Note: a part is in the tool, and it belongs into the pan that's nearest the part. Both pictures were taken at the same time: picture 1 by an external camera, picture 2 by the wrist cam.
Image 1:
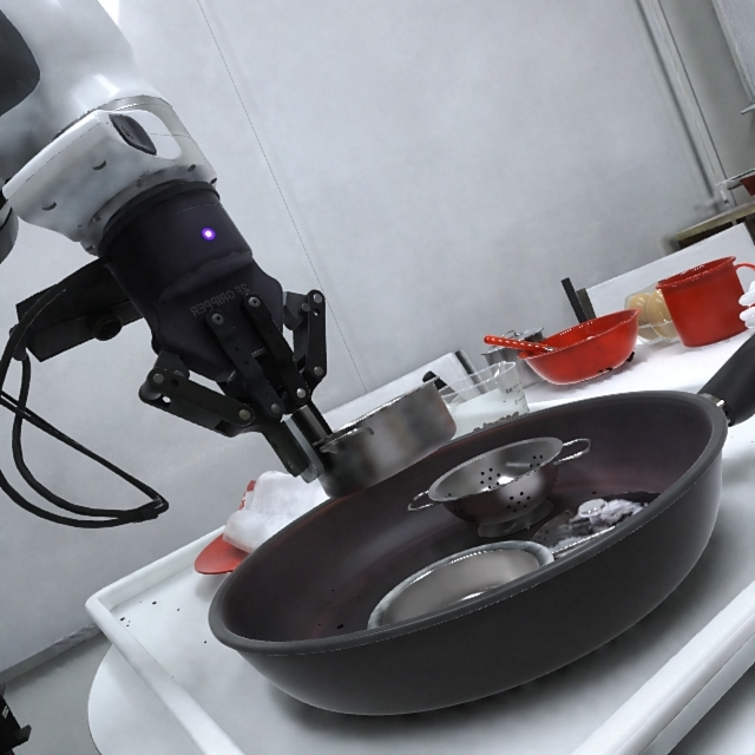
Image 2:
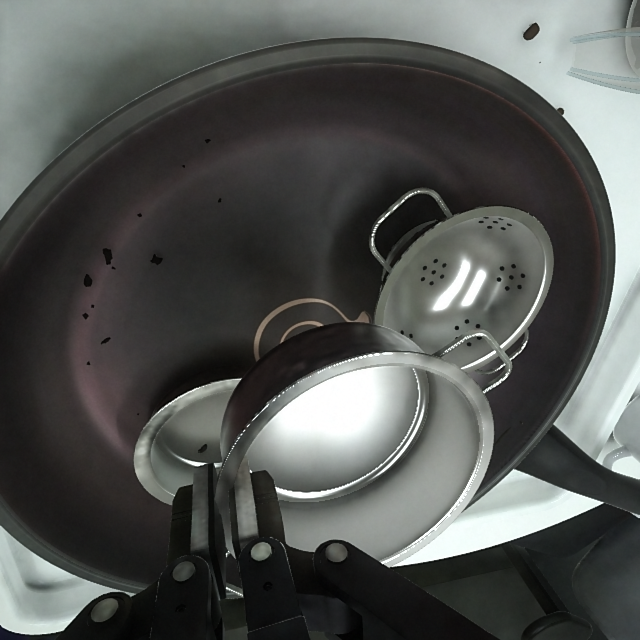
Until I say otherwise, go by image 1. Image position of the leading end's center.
(395, 466)
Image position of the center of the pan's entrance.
(452, 494)
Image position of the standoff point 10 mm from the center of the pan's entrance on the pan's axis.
(445, 478)
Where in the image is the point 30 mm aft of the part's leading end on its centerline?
(372, 423)
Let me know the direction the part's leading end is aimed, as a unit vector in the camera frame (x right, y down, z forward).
[0.47, 0.88, -0.02]
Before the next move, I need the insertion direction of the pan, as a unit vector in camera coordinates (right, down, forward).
[0.39, 0.92, 0.08]
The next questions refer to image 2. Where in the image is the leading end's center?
(331, 417)
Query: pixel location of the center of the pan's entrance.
(339, 410)
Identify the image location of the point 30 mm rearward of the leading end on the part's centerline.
(358, 468)
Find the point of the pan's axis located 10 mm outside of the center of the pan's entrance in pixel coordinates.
(346, 424)
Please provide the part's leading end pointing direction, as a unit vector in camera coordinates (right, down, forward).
[-0.29, -0.42, 0.86]
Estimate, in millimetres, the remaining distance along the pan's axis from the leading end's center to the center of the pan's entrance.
26.3 mm
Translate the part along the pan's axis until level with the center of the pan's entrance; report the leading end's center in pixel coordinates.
(312, 376)
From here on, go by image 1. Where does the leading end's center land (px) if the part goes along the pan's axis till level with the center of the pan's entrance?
(411, 505)
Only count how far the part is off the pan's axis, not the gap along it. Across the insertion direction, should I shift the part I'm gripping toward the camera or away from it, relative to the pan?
I should shift it toward the camera.
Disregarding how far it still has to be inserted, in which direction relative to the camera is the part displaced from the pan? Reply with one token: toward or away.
away
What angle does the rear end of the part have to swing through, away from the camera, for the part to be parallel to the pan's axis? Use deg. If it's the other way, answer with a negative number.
-5.7
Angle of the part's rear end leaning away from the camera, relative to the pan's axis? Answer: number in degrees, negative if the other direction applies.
+5.7
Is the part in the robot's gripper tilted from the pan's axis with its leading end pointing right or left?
right
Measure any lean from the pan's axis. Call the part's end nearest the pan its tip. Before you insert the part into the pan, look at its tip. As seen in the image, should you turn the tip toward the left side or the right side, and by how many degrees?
The left side, 4.9 degrees
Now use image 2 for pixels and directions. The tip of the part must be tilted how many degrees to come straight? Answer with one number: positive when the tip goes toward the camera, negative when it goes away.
+7.3°
